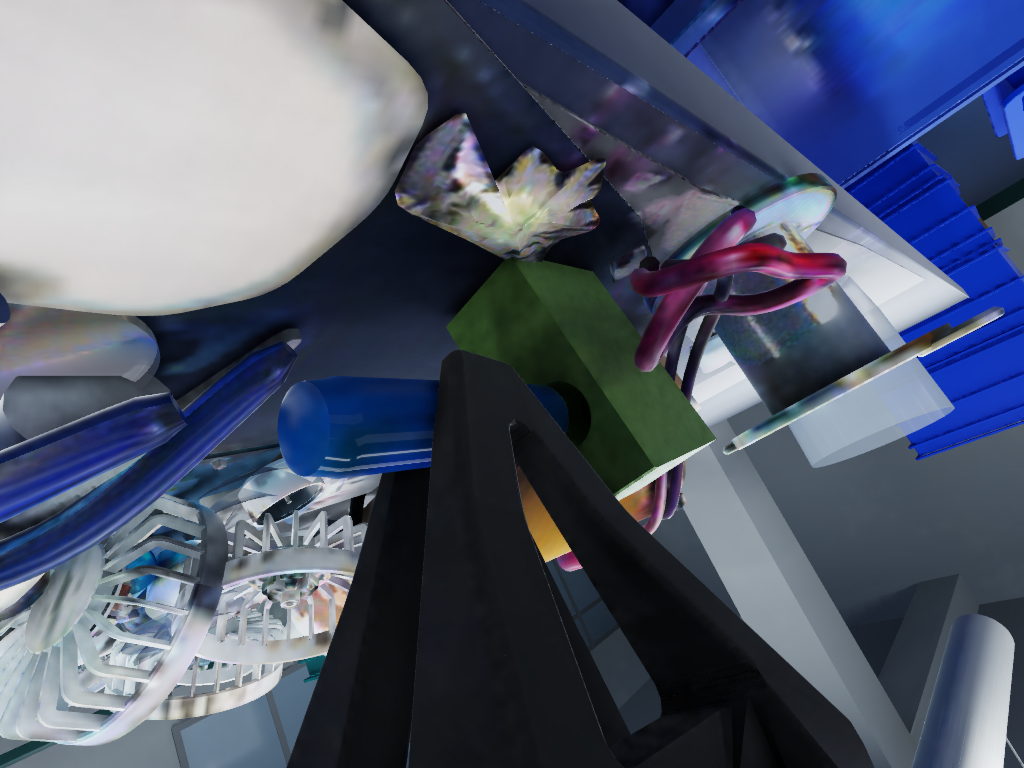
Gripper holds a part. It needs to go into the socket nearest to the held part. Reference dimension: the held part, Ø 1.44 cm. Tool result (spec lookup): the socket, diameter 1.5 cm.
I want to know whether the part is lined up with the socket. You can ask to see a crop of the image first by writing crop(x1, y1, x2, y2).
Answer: crop(350, 260, 720, 630)
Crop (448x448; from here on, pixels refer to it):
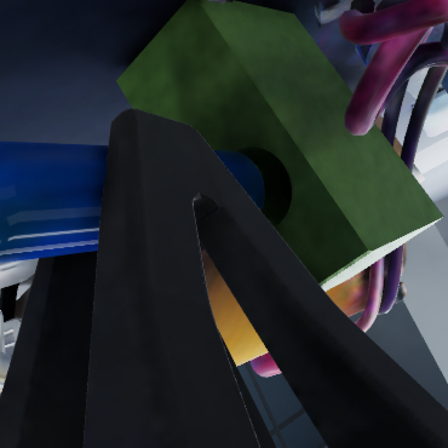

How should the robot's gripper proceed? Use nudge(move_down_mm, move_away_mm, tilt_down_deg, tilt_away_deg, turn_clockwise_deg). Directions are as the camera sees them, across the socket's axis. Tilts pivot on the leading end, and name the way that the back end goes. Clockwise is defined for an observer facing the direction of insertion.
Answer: nudge(0.4, -3.4, 5, 0, 0)
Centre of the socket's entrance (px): (253, 189)
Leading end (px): (235, 191)
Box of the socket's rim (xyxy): [218, 147, 291, 232]
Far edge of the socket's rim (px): (219, 196)
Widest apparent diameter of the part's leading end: 79 px
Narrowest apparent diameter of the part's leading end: 65 px
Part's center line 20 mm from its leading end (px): (160, 194)

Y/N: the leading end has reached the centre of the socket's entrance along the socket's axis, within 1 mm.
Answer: Yes
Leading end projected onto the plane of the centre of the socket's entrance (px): (237, 190)
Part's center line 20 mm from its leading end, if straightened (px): (163, 205)
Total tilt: 4.9°
